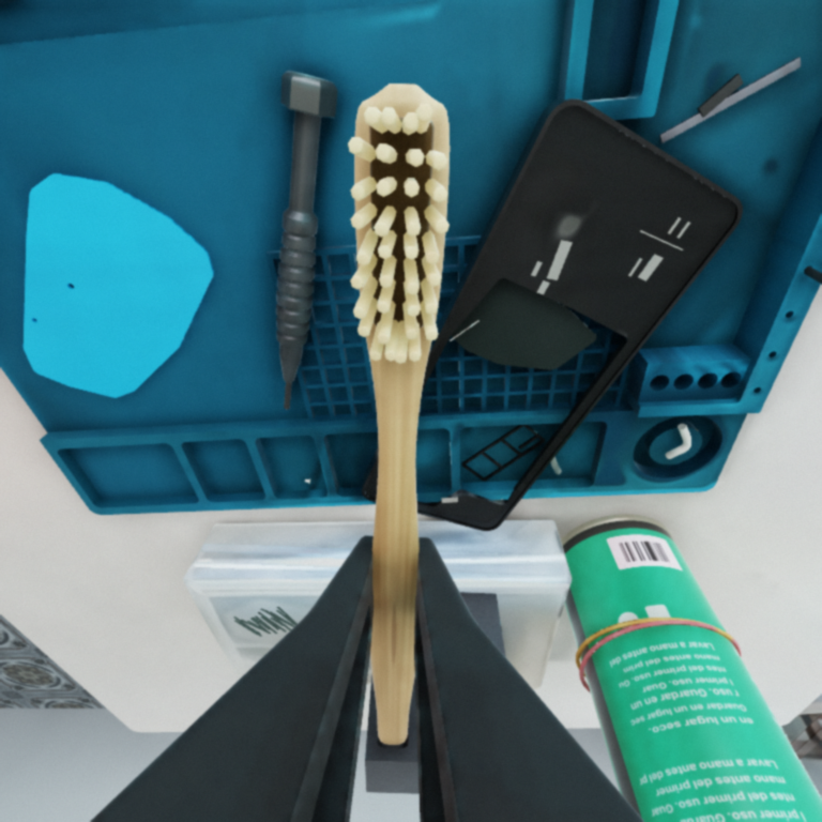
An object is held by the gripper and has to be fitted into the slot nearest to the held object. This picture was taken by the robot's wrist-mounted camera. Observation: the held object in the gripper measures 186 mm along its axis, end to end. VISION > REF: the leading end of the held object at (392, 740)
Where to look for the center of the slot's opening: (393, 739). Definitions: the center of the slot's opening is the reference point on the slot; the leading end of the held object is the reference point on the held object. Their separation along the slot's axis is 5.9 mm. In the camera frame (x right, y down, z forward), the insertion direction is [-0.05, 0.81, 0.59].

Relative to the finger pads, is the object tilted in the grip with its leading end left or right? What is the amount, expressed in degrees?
0 degrees

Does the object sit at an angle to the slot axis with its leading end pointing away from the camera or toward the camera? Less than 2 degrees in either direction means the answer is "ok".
ok

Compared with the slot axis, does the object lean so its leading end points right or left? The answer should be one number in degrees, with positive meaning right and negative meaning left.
1

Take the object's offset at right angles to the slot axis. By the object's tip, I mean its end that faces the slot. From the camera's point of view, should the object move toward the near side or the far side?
Toward the far side.

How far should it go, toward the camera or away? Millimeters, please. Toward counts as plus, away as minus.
-2.3 mm
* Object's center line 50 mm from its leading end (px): (393, 672)
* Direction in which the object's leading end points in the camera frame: [-0.03, 0.82, 0.58]
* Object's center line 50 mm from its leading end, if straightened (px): (396, 675)
